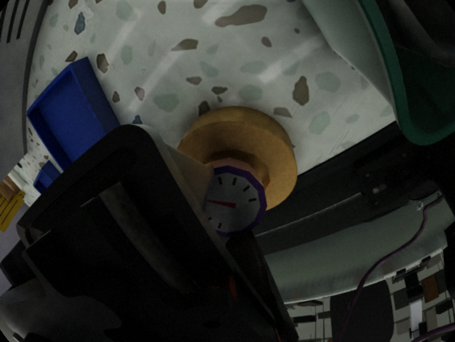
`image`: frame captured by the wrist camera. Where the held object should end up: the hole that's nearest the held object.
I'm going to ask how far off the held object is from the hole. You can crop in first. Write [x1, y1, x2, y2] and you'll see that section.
[170, 110, 320, 260]
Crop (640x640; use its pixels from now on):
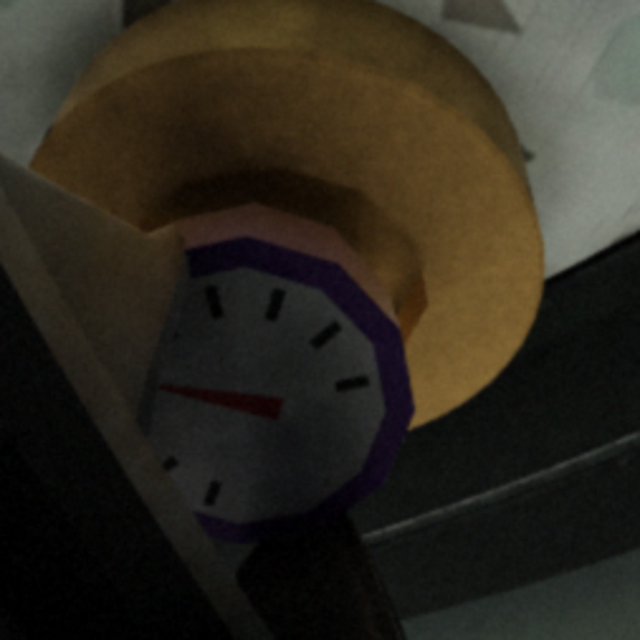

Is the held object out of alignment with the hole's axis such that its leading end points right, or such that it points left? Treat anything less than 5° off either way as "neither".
neither

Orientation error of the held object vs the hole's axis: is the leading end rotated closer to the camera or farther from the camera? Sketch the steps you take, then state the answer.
If it were straight, the held object would be seen about 49° from end-on
It's seen about 23° from end-on
Its tail end leans 49 - 23 = 26° closer to the camera, so its leading end points farther from the camera
Final answer: farther

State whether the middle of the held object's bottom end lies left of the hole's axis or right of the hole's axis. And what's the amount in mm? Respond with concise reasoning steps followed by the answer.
Leading end at (250, 349), hole at (272, 293)
Gap along the axis ≈ 13.0 mm
Pushed straight in, it lands at (259, 292)
Its miss has a component of 13.4 px left
Scale that way ≈ 5.88 px/mm
Offset = 13.4 / 5.88 = 2.3 mm
Final answer: 2.3 mm left

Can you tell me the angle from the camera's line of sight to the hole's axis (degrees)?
45

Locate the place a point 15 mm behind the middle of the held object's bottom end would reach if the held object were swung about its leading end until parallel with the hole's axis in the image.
(237, 424)

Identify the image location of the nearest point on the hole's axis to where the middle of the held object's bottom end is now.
(264, 350)
